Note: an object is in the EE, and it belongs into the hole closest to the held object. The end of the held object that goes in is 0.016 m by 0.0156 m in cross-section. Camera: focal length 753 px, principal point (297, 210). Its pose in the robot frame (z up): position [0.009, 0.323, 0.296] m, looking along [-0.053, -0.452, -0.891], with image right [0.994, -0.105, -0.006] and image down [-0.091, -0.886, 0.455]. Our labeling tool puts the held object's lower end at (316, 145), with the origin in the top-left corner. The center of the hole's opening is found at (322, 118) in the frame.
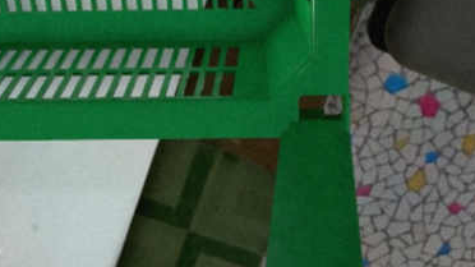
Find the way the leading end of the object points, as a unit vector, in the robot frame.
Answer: [0.02, 0.01, -1.00]
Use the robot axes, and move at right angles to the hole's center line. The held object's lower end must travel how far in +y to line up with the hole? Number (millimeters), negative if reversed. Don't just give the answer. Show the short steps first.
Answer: Move right ≈ 2.2 mm, along [1.00, -0.04, 0.00]
Move away from the camera ≈ 4.6 mm, along [-0.04, -1.00, 0.00]
y: 2.2 × -0.04 + 4.6 × -1.0 = -4.7 mm
Answer: -4.7
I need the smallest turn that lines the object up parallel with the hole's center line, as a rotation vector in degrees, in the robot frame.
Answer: [0, 1, 0]
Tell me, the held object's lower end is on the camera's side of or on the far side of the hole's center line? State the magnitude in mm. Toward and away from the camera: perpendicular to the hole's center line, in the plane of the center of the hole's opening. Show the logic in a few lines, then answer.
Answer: Leading end at (316, 145), hole at (322, 118)
Gap along the axis ≈ 35.2 mm
Pushed straight in, it lands at (315, 105)
Its miss has a component of 12.9 px towards the camera
Scale that way ≈ 2.81 px/mm
Offset = 12.9 / 2.81 = 4.6 mm
Answer: Camera's side, 4.6 mm
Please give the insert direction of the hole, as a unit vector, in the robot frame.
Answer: [0.00, 0.00, -1.00]
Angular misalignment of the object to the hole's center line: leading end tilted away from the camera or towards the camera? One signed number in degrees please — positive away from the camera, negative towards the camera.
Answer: 0
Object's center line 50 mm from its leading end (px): (316, 226)
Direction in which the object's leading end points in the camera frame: [0.02, -0.46, 0.89]
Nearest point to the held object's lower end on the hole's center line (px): (324, 158)
